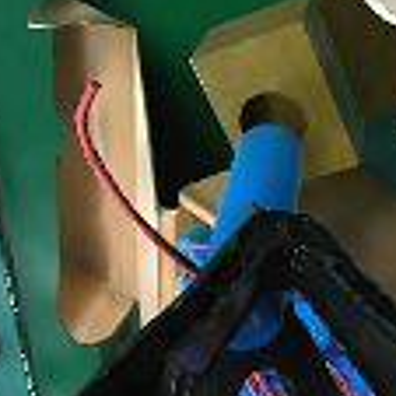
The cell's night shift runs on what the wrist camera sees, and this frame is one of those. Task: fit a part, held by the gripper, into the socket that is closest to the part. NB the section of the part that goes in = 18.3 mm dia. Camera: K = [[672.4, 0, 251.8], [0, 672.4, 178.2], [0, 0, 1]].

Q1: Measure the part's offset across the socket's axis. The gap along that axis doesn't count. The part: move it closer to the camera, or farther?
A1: Closer
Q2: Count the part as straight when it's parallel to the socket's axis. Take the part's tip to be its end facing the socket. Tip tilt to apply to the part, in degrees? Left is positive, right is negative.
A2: -3°
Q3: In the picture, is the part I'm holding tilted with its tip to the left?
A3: Yes
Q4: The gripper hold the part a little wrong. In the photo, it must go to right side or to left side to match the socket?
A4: Left side
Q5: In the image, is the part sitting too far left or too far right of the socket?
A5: Right
